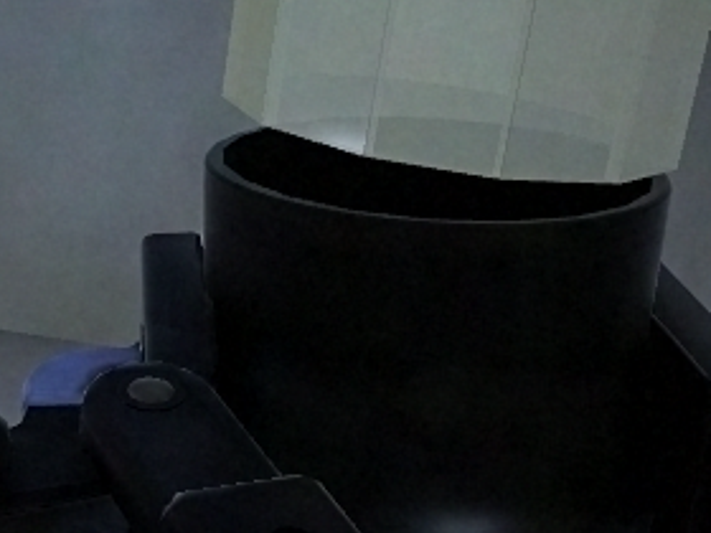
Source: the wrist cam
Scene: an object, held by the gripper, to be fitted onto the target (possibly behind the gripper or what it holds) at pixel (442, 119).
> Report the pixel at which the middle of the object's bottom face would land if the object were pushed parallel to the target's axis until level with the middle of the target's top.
x=441, y=96

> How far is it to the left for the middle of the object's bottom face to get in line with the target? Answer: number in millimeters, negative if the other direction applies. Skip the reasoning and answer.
-0.5

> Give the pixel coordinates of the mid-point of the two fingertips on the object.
x=382, y=297

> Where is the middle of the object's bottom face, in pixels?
x=429, y=159

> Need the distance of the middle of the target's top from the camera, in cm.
13.4 cm

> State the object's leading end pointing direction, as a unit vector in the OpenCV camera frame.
[-0.01, -0.96, -0.27]

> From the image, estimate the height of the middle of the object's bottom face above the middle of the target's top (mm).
6.8

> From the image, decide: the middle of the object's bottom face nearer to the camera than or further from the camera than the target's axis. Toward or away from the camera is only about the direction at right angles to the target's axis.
Further

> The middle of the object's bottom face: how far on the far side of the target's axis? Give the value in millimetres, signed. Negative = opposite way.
11.9

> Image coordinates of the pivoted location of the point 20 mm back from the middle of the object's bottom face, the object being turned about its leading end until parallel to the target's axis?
x=397, y=337

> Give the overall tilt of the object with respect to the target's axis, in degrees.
6
